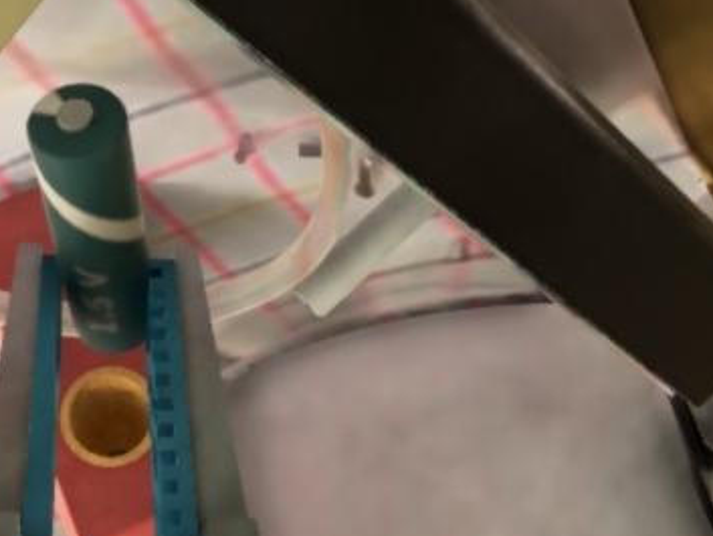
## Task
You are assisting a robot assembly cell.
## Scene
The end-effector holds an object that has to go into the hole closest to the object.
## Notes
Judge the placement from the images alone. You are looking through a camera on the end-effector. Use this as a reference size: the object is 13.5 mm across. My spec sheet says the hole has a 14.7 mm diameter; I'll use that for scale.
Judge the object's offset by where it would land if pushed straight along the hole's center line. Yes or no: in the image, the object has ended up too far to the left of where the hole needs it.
No
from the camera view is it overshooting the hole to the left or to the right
to the right
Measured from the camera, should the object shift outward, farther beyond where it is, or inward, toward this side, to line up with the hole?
Outward
